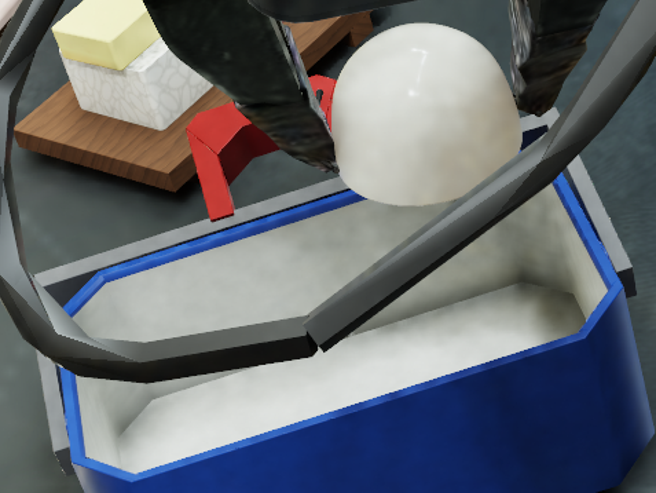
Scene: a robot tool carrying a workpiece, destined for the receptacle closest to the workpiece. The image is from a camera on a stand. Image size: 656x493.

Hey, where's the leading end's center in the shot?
(429, 151)
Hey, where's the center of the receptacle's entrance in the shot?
(323, 302)
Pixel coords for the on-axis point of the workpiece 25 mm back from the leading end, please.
(409, 52)
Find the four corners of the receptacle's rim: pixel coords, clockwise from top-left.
(60, 289), (531, 138), (625, 316), (86, 487)
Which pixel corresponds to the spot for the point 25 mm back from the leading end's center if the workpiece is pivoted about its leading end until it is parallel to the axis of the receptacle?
(402, 52)
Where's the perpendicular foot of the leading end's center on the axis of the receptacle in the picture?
(281, 174)
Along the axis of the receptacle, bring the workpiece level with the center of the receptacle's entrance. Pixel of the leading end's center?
(465, 282)
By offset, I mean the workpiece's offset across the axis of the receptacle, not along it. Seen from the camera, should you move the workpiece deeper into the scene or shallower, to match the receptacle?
Deeper
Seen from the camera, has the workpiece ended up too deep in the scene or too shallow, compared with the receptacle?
Too shallow
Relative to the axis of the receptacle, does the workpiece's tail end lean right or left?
Right
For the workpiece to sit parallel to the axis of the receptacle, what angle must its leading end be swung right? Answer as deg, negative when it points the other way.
3
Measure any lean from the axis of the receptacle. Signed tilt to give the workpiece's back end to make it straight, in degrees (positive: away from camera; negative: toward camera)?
+2°
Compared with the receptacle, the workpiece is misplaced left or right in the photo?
Right
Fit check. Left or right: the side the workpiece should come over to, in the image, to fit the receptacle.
Left
